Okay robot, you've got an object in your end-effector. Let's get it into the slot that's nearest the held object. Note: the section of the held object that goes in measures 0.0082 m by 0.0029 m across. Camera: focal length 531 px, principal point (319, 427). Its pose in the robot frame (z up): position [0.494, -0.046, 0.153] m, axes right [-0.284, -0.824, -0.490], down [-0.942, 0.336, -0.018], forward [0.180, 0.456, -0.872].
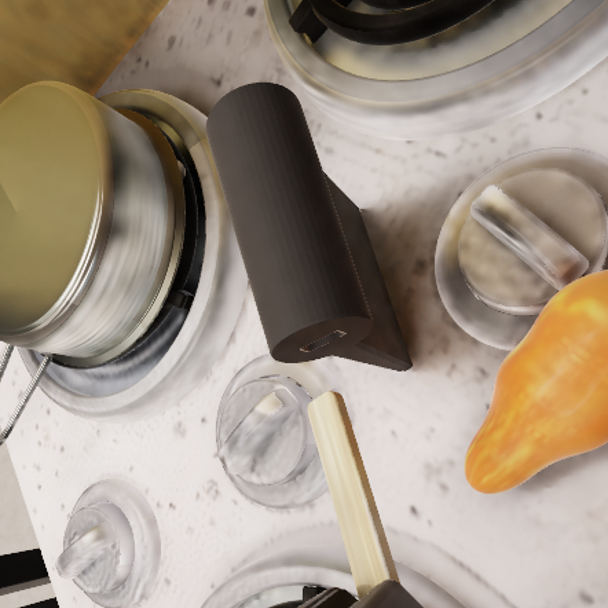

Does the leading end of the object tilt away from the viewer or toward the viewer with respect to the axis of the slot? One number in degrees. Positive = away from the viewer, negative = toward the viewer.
12
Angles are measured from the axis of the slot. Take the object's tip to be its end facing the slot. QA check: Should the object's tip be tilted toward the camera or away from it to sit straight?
The tip should be tilted 12° toward the camera.
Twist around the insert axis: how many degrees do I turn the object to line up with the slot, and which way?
10°, clockwise
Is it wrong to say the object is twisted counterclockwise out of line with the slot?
No
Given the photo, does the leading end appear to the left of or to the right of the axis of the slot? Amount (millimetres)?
3.6 mm left
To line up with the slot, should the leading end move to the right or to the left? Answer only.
Right
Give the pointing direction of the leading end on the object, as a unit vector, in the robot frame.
[0.98, 0.08, -0.19]
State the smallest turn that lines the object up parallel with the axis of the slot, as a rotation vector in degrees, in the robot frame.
[0, -11, -5]
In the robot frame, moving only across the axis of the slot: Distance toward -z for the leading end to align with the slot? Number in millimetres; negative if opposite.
1.6
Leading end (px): (322, 398)
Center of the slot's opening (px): (322, 341)
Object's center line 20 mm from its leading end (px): (348, 487)
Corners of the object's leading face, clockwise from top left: (304, 406), (331, 388), (340, 390), (313, 408)
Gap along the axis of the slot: 11.9 mm
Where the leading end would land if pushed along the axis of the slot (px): (306, 346)
